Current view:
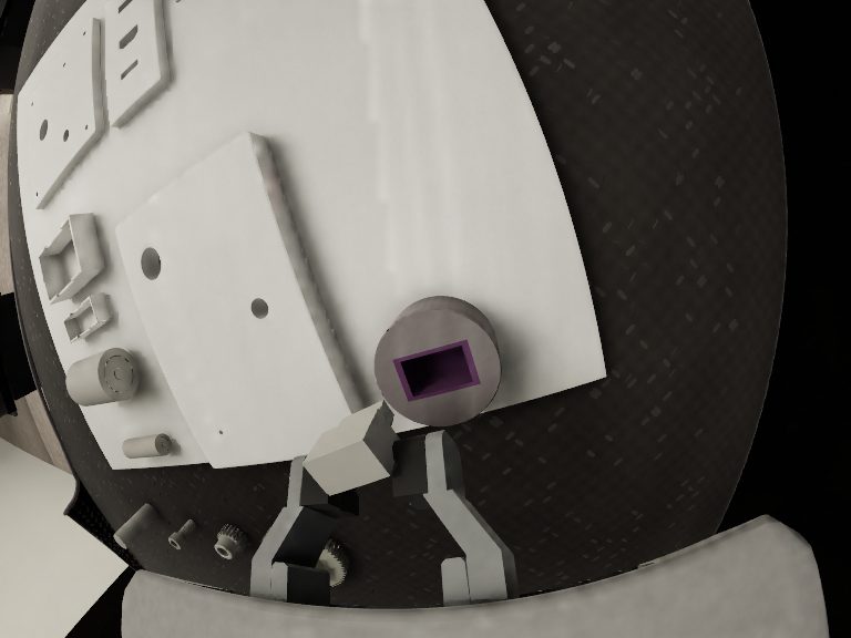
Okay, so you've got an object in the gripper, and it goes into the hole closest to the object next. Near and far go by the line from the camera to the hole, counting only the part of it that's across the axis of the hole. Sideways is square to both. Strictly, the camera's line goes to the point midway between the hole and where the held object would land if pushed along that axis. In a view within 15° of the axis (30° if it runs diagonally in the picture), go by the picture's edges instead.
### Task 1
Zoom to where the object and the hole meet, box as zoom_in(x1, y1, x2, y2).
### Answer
zoom_in(280, 300, 540, 560)
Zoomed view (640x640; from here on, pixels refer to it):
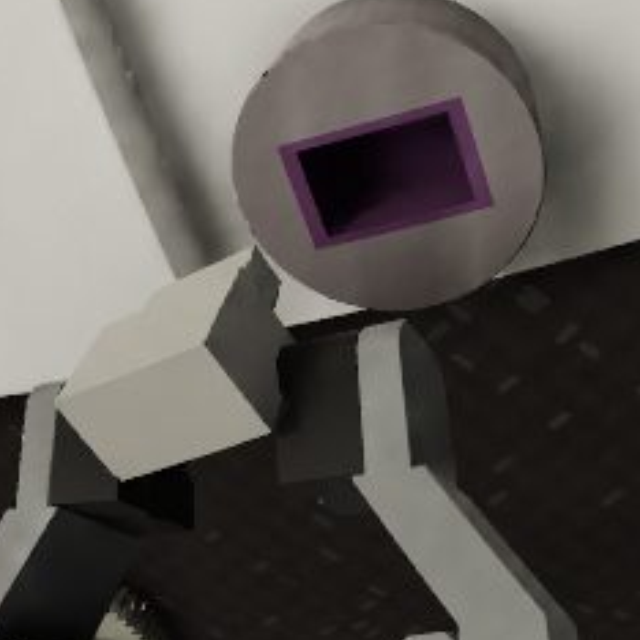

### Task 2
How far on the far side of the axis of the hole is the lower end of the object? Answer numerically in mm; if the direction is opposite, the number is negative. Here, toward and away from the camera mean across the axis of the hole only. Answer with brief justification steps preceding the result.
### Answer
Leading end at [220, 293], hole at [385, 176]
Gap along the axis ≈ 26.8 mm
Pushed straight in, it lands at [265, 207]
Its miss has a component of 72.2 px away from the camera
Scale that way ≈ 5.92 px/mm
Offset = 72.2 / 5.92 = 12.2 mm
Final answer: 12.2

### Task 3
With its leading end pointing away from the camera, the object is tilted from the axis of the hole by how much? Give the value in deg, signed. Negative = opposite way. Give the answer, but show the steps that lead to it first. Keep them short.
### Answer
If it were straight, the object would be seen about 34° from end-on
It's seen about 36° from end-on
Its back end leans 36 - 34 = 2° away from the camera, so its leading end points towards the camera
Final answer: -2

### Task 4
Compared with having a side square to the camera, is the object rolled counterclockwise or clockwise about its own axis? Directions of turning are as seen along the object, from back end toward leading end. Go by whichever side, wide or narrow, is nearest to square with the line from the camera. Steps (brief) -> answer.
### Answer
Across its leading end, its midline runs from [202, 269] to [237, 317]
Square to the camera, that would run from [191, 279] to [248, 307]
So it's rolled about 34° clockwise
Final answer: clockwise

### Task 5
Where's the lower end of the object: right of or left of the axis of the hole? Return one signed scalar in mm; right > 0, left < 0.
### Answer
-15.2

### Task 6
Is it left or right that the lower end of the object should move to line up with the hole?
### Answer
right

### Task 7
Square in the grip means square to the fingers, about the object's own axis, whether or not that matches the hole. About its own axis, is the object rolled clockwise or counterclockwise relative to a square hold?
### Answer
counterclockwise

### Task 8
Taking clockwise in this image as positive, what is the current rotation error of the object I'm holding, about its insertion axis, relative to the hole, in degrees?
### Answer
-12°

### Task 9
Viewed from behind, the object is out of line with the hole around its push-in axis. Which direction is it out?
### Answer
Counterclockwise

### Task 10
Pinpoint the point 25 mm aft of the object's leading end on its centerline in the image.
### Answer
[160, 413]

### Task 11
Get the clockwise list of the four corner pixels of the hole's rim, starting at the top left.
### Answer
[295, 152], [447, 111], [475, 200], [327, 237]

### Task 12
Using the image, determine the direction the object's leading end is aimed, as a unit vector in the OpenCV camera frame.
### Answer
[0.13, -0.28, 0.95]

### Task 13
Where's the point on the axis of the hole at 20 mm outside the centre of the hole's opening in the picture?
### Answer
[370, 236]

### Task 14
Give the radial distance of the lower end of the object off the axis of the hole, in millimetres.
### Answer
19.5 mm
